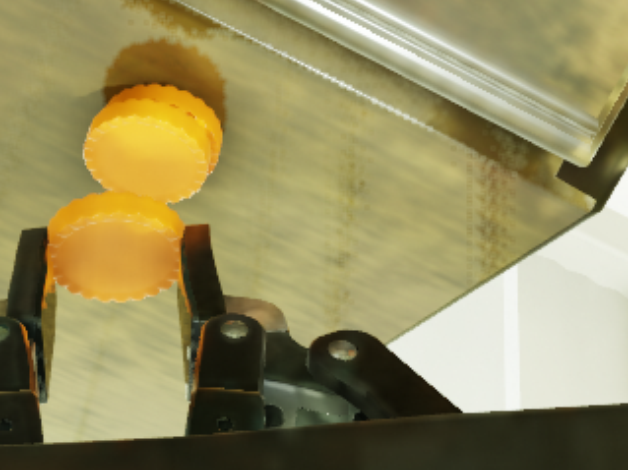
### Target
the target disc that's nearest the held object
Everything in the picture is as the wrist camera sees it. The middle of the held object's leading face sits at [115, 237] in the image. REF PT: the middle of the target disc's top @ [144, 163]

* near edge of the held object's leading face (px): [127, 190]
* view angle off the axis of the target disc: 48°
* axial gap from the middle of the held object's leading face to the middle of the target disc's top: 30.6 mm
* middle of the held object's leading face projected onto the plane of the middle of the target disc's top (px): [142, 142]
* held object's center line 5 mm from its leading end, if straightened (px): [111, 254]

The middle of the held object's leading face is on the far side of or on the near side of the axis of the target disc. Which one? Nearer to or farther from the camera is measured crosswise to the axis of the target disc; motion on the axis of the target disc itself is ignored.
near side

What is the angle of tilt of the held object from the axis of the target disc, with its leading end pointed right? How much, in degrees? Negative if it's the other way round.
-12

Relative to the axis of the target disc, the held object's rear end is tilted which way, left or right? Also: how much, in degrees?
12° right

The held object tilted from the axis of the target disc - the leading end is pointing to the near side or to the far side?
far side

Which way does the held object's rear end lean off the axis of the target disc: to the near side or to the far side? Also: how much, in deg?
4° to the near side

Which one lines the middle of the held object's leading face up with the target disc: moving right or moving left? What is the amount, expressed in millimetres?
1.9 mm right
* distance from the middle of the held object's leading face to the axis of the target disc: 7.7 mm
